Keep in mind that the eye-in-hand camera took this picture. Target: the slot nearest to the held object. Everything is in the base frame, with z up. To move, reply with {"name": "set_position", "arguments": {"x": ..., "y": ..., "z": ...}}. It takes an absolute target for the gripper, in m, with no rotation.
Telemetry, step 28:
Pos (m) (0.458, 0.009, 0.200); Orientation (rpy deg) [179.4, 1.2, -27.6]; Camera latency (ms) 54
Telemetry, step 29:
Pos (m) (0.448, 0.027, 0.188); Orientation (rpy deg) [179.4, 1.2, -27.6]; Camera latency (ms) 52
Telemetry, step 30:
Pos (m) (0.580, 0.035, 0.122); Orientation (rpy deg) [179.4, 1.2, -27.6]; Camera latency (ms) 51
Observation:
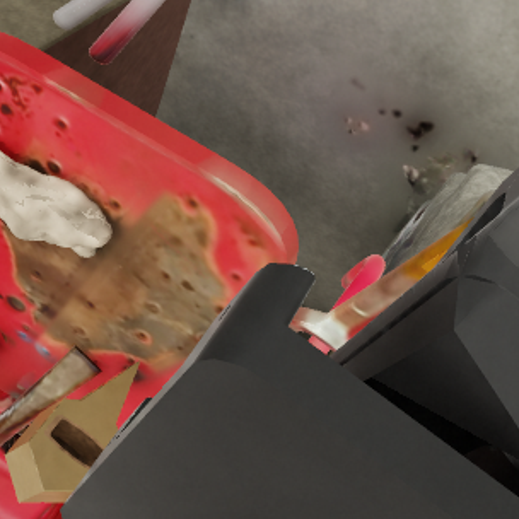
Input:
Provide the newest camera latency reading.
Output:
51 ms
